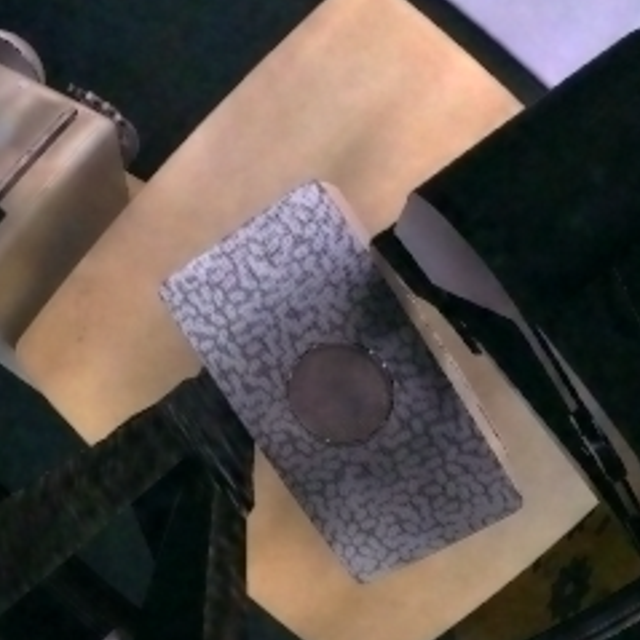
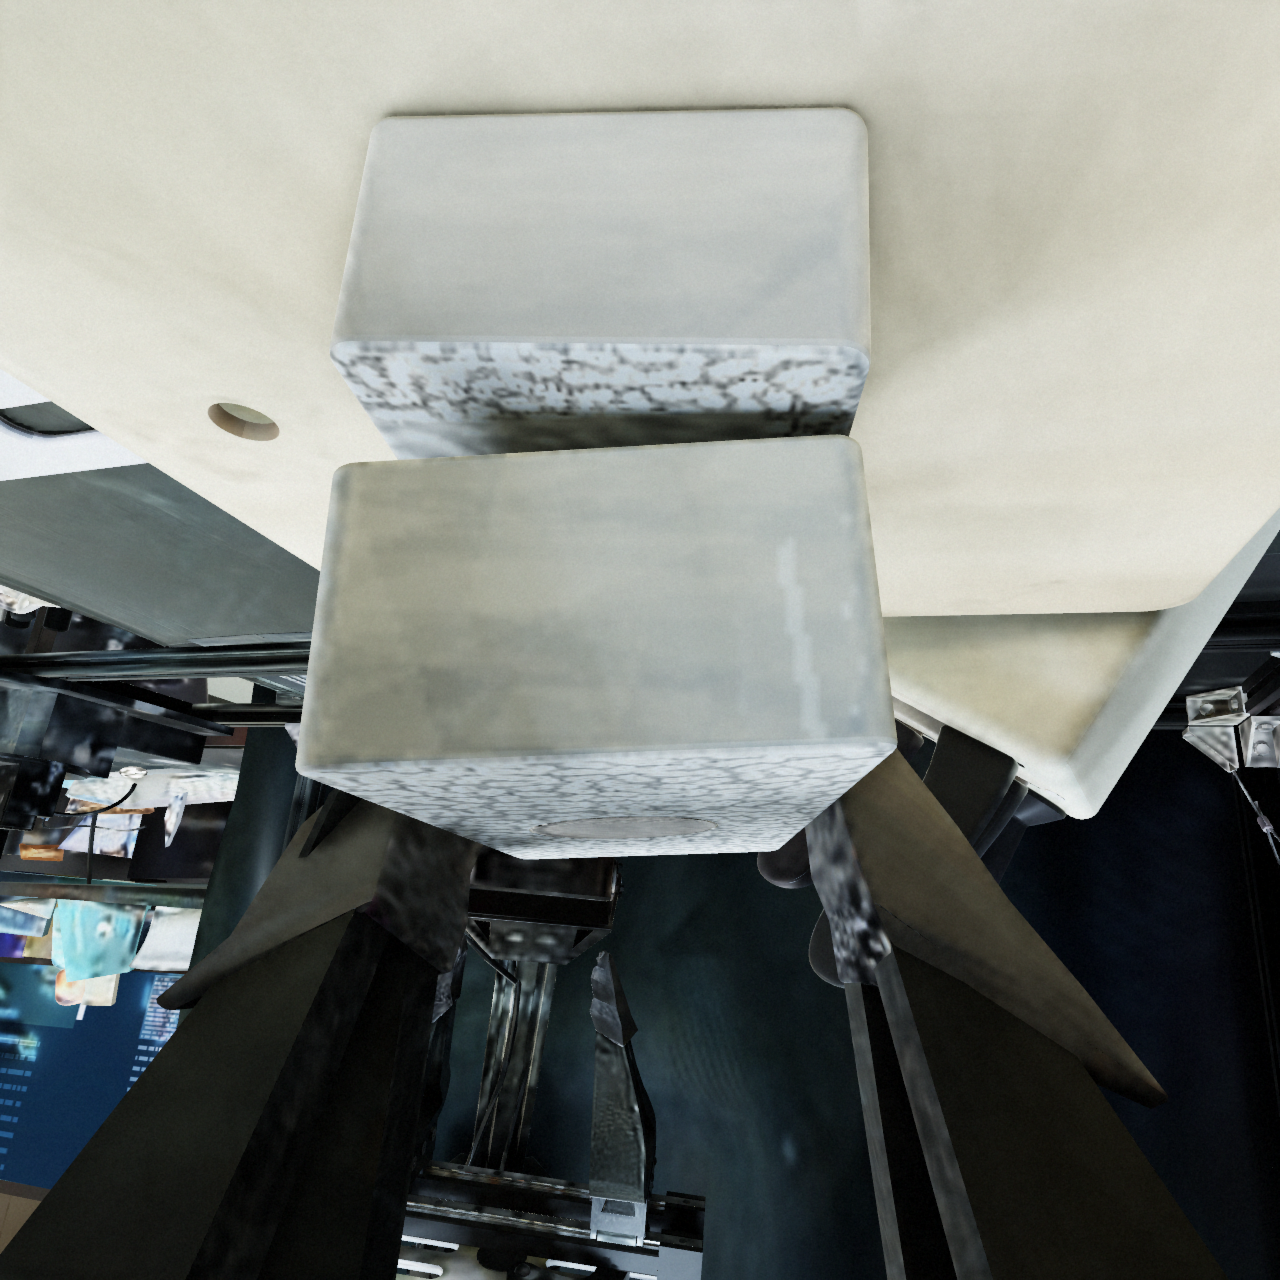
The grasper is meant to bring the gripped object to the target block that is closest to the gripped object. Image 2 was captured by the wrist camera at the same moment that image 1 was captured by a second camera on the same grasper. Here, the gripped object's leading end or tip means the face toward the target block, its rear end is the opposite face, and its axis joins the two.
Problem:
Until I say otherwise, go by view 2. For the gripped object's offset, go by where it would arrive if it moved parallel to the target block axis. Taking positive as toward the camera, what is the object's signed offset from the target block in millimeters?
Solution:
-3 mm
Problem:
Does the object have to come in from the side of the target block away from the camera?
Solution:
Yes
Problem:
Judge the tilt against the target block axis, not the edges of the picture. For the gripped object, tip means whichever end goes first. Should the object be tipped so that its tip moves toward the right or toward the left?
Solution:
Its tip should move toward the right.
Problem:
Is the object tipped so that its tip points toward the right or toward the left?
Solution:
Its tip points toward the left.
